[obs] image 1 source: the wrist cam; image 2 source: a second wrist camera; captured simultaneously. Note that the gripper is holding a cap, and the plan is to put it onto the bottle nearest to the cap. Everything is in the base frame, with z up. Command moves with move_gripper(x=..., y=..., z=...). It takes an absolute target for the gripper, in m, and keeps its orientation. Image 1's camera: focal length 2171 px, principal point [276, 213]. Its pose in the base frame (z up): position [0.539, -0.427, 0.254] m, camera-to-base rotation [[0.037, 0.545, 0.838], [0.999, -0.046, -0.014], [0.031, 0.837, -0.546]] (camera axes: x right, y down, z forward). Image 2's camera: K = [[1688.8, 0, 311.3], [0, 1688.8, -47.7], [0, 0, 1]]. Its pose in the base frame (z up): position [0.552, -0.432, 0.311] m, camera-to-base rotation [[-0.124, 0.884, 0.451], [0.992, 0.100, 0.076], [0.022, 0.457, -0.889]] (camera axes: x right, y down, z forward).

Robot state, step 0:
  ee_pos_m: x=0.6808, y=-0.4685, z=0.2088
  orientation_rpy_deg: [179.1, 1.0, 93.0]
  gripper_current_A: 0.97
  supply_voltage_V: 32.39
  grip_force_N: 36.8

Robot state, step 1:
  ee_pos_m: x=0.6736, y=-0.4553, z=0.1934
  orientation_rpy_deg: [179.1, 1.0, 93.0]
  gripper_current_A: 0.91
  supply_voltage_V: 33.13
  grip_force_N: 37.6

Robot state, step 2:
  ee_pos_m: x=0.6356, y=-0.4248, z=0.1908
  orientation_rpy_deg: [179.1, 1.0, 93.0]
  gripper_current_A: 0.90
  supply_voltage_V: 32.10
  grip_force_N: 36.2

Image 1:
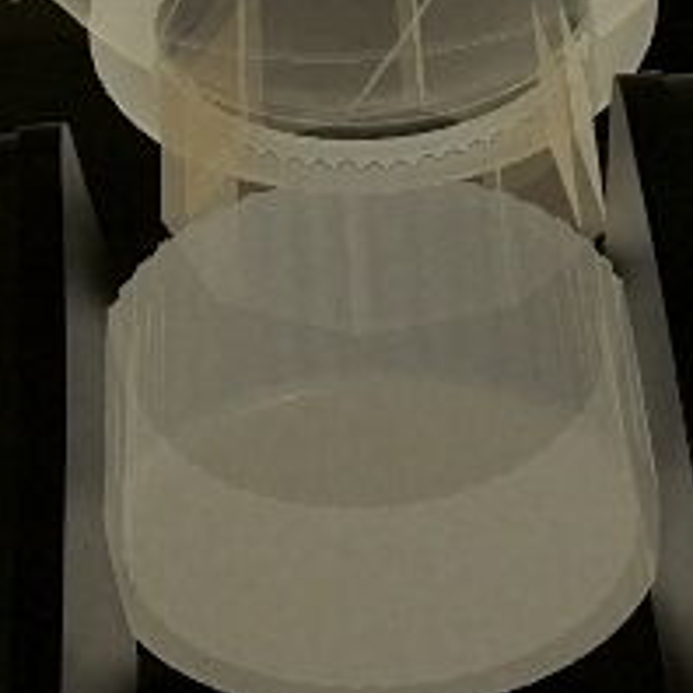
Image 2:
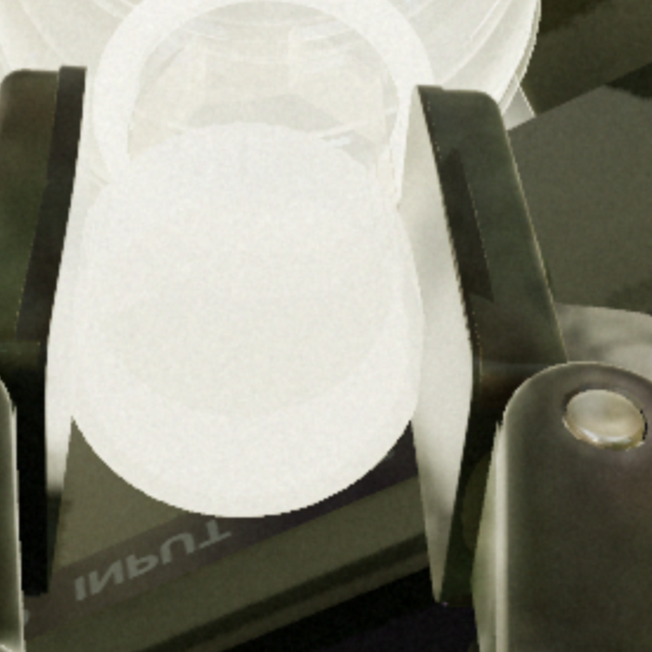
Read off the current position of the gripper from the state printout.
x=0.6356, y=-0.4248, z=0.1908

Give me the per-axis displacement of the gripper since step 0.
x=-0.0452, y=0.0437, z=-0.0180

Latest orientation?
[179.1, 1.0, 93.0]

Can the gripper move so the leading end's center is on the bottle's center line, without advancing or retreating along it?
move_gripper(x=0.6304, y=-0.4234, z=0.1908)

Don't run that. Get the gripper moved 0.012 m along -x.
move_gripper(x=0.6236, y=-0.4248, z=0.1908)
